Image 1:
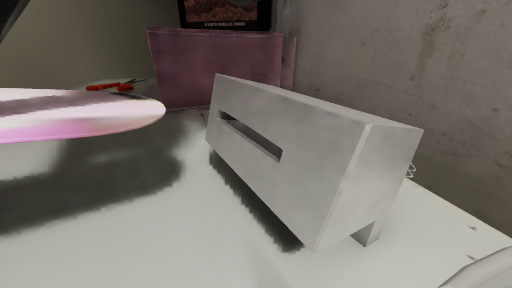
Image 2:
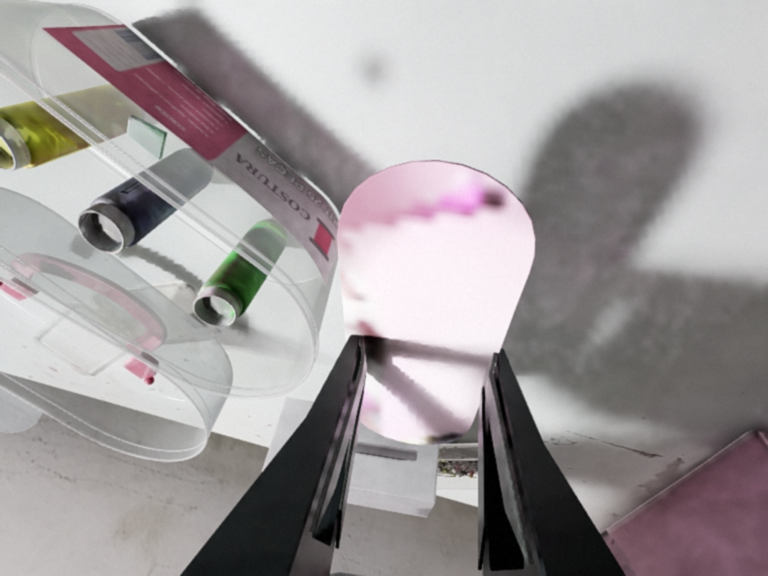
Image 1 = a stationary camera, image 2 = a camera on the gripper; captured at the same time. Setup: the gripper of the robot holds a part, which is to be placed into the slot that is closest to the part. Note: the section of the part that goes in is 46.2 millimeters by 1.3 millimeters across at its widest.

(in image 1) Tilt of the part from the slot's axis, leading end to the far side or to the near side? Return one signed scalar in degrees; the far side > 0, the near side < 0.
-1

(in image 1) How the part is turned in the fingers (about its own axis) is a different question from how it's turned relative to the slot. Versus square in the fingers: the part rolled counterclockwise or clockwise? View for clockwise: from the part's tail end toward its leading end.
clockwise

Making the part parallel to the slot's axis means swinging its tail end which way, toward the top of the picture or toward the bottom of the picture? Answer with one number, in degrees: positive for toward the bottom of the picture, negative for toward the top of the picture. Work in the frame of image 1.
-7

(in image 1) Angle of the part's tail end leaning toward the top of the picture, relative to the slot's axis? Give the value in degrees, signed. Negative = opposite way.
-7

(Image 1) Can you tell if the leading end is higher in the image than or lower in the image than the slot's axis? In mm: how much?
higher, 7 mm

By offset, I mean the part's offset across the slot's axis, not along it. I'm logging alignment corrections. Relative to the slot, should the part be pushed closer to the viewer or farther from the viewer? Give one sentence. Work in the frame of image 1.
It should be pushed closer to the viewer.

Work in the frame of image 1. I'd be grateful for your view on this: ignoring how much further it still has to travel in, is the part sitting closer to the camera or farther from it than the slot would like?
farther

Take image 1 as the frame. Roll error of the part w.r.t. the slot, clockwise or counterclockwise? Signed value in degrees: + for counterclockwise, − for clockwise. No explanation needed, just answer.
-2

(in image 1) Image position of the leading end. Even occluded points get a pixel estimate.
[164, 106]

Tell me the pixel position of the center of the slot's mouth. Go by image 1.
[241, 129]

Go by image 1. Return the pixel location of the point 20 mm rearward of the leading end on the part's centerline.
[102, 107]

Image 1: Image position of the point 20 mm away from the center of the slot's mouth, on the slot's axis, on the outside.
[194, 127]

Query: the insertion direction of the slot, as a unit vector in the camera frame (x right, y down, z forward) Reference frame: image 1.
[0.80, -0.01, 0.60]

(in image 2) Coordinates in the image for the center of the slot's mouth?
[365, 448]

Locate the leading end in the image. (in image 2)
[406, 441]

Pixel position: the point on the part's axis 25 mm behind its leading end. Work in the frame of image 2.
[410, 413]

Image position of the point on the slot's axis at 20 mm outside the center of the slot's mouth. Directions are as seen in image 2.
[365, 434]

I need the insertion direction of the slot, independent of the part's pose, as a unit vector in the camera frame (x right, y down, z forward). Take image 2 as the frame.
[-0.02, 0.63, 0.78]

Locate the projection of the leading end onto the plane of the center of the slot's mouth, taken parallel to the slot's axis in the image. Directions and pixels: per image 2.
[402, 459]

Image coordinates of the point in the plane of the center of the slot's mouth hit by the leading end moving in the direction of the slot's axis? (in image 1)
[223, 112]

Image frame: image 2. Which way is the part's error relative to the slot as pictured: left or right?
Right

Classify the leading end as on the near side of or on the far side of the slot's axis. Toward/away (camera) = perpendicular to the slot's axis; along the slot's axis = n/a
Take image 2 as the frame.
near side

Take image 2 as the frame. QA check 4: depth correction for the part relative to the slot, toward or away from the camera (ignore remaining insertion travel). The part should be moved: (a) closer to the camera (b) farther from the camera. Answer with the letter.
b
